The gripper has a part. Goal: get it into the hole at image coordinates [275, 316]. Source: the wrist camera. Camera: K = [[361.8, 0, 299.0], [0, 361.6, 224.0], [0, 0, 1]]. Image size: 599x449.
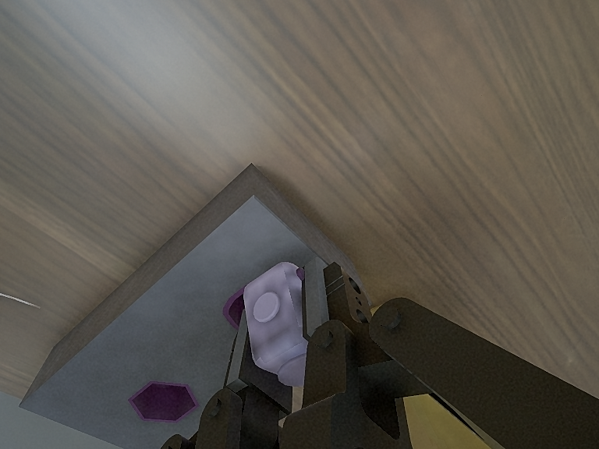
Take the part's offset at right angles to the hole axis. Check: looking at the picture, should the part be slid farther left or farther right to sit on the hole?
Farther left
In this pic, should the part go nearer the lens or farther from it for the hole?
Farther
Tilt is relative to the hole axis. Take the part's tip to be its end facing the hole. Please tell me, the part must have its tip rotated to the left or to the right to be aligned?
To the right.
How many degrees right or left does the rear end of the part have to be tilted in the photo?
3° left.
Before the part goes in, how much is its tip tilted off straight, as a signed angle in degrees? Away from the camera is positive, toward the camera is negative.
-13°
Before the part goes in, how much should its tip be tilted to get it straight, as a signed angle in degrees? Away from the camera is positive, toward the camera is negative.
+13°
